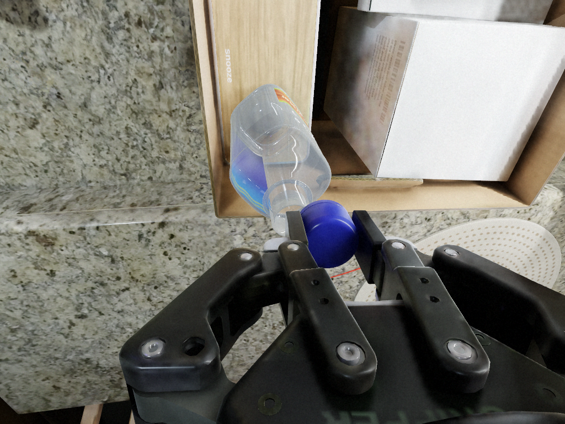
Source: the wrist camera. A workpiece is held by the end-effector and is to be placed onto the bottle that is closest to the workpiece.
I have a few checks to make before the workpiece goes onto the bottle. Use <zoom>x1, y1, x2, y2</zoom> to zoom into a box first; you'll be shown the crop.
<zoom>260, 130, 440, 310</zoom>
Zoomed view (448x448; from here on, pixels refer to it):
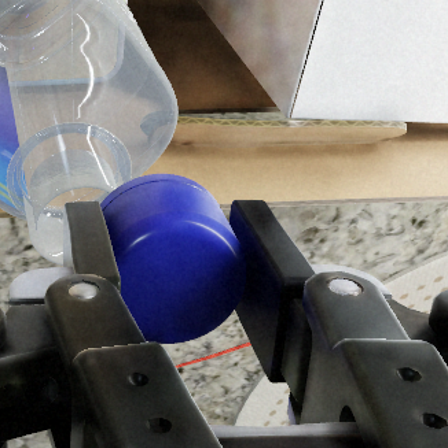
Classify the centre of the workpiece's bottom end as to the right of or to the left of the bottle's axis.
Right
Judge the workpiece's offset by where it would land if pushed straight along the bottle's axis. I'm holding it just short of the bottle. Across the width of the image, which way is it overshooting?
To the right.
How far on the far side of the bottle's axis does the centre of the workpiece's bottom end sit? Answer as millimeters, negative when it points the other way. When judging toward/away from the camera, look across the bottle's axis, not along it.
-1
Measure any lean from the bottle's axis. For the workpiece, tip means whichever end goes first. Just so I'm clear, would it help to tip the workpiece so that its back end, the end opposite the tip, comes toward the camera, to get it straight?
No
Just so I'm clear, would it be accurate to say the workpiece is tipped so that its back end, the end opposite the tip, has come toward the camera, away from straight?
Yes
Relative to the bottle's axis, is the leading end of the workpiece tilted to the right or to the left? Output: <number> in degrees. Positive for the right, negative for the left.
0.8
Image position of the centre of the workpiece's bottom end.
(156, 236)
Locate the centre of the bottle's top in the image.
(82, 225)
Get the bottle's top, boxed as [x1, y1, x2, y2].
[29, 182, 135, 266]
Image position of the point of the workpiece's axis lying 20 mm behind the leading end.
(173, 281)
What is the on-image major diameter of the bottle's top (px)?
108 px
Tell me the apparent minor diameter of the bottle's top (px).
84 px
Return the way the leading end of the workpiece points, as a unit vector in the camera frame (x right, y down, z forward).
[-0.05, -0.41, 0.91]
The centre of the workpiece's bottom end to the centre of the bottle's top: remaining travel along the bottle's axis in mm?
13 mm
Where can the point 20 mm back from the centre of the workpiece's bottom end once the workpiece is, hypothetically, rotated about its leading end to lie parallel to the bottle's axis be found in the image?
(179, 297)
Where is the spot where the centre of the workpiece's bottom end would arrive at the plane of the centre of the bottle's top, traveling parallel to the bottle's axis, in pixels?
(144, 204)
